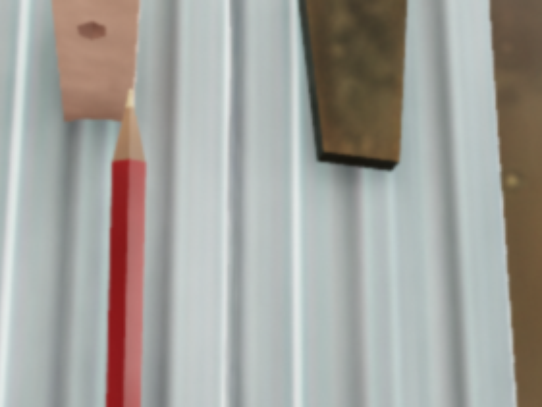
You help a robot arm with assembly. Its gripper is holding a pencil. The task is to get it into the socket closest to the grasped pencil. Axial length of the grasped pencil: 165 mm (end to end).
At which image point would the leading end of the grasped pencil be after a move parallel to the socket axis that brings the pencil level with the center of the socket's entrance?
[132, 31]
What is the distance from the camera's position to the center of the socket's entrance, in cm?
18.9 cm
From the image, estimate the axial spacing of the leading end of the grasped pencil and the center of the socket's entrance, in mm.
14 mm
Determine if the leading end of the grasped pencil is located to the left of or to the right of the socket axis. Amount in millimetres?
right, 9 mm
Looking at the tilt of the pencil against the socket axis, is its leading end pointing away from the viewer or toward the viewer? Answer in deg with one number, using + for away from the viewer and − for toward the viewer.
-9
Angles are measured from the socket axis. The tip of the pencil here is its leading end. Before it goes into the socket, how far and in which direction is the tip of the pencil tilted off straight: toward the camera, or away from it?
9° toward the camera
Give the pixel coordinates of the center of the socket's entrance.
[91, 30]
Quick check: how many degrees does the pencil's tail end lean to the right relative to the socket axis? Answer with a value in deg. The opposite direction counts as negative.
1
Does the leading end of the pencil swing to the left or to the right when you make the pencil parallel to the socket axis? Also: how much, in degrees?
right, 1°
